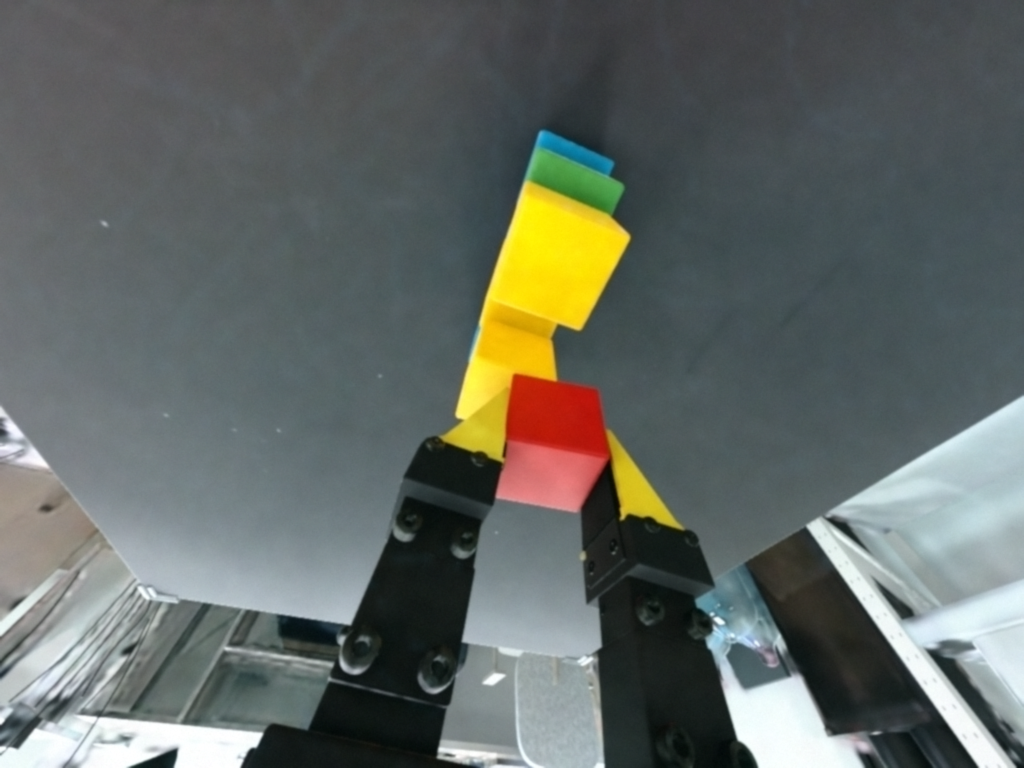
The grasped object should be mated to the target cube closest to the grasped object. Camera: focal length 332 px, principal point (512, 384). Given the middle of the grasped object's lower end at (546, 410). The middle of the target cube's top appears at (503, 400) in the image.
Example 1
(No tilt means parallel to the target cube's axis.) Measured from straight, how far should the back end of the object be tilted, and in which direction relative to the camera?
1.5°, toward the camera
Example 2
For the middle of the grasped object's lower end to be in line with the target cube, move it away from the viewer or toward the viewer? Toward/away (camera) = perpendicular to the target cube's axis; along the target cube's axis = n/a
Toward
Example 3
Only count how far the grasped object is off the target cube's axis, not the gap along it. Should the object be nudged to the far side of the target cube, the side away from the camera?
No
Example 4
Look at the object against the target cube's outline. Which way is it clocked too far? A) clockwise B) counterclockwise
B
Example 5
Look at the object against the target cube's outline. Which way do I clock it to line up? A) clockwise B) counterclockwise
A
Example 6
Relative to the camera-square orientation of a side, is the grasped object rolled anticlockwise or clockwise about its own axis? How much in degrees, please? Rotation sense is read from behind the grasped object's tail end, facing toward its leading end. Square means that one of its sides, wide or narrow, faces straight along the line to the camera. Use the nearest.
Clockwise, 12.6 deg
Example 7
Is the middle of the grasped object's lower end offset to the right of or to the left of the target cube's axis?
Right
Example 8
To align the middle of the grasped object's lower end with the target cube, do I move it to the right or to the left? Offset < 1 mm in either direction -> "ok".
Left
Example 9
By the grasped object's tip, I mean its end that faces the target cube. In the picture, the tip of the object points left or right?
right
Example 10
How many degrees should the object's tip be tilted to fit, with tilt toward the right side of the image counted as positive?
-3.4°
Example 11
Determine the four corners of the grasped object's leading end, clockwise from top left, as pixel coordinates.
(513, 370), (599, 387), (574, 444), (500, 430)
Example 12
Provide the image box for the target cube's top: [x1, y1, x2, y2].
[454, 355, 558, 438]
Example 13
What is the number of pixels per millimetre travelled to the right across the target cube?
2.7
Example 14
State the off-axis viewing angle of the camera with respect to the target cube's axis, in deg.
39.9 deg
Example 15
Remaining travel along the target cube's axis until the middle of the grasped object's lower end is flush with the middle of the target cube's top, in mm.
1.7 mm
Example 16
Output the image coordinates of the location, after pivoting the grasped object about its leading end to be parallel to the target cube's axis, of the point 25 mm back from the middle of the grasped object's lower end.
(549, 464)
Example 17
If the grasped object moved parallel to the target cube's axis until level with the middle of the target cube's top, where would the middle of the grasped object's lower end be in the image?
(545, 407)
